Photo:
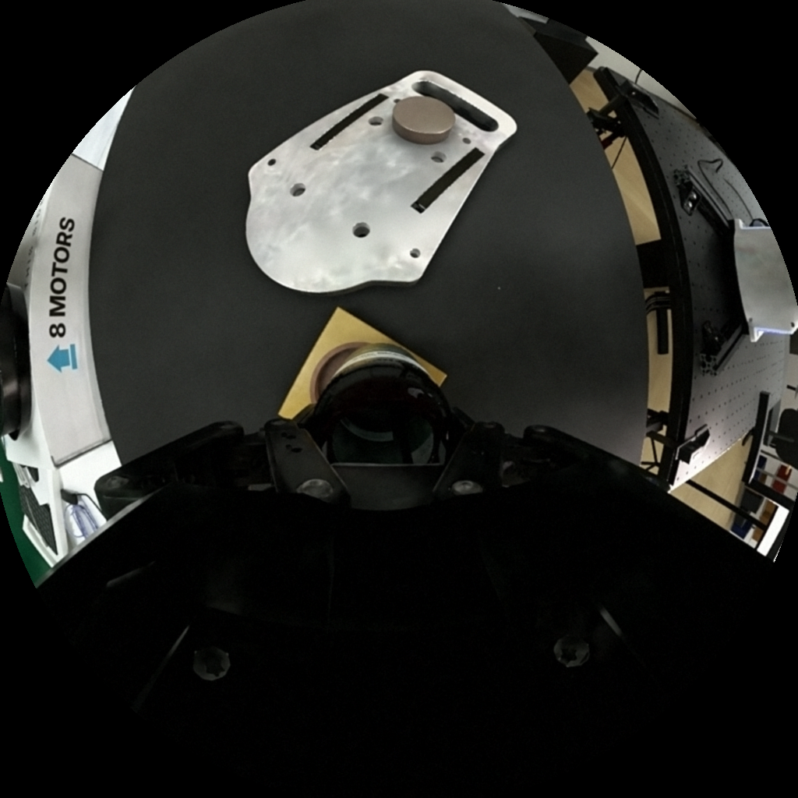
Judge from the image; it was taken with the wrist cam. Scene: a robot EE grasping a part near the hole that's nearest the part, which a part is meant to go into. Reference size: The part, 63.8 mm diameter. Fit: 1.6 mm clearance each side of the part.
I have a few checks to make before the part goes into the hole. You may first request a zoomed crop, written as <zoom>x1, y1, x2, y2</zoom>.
<zoom>290, 280, 490, 480</zoom>
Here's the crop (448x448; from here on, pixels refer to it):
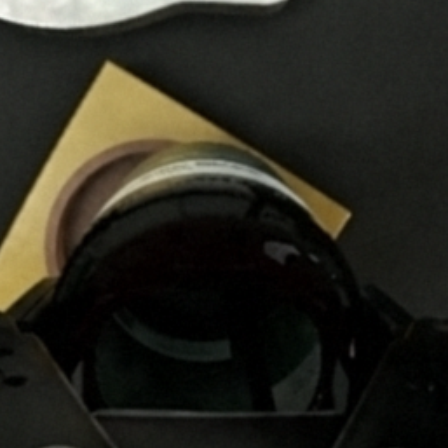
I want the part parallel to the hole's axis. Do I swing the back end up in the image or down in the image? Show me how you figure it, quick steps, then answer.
Leading end at [203, 237]
50 mm back along its center line: [205, 286]
If it were straight, that would be at [203, 270]
The difference has a component of 15.6 px down in the image
At about 3.92 px/mm, that's 15.6 / 3.92 = 4.0 mm
Its back end leans asin(4.0 / 50) = 5° that way, so its leading end points up in the image
Answer: up
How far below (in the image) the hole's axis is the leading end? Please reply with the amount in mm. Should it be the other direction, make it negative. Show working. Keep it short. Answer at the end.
Leading end at [203, 237], hole at [153, 251]
Gap along the axis ≈ 4.6 mm
Pushed straight in, it lands at [203, 235]
Its miss has a component of 15.3 px up in the image
Scale that way ≈ 2.96 px/mm
Offset = 15.3 / 2.96 = 5.2 mm
Answer: -5.2
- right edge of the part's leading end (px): [295, 236]
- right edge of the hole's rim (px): [253, 250]
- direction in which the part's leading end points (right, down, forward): [-0.07, -0.29, 0.96]
